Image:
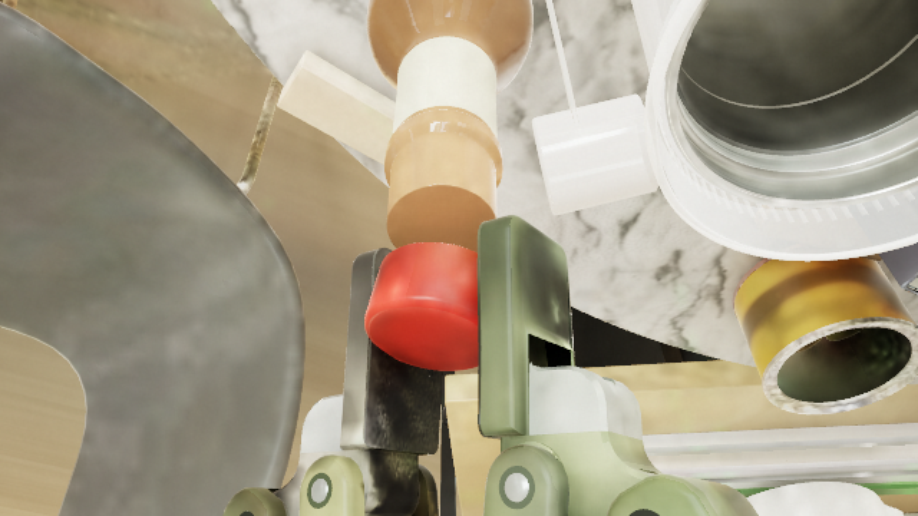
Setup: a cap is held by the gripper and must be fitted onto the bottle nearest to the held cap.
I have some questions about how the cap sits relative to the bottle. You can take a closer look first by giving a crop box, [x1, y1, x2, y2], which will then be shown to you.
[300, 110, 570, 380]
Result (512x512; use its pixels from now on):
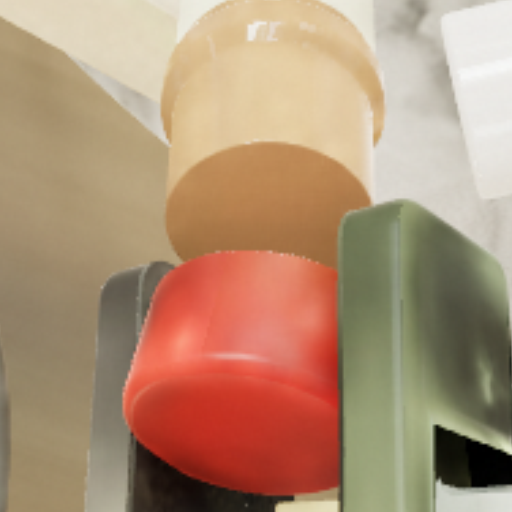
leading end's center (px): [274, 327]
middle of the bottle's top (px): [270, 224]
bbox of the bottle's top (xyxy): [165, 142, 375, 297]
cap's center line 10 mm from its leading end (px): [259, 416]
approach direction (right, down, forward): [-0.01, -0.70, 0.71]
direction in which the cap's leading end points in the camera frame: [0.13, -0.81, 0.57]
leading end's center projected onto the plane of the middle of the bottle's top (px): [275, 224]
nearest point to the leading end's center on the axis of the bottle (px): [269, 327]

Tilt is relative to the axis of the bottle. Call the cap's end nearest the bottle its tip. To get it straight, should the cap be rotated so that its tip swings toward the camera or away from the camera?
Away from the camera

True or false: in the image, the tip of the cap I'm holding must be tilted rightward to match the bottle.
False

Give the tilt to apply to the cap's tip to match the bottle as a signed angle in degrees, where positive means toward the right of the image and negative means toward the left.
-8°
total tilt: 13°
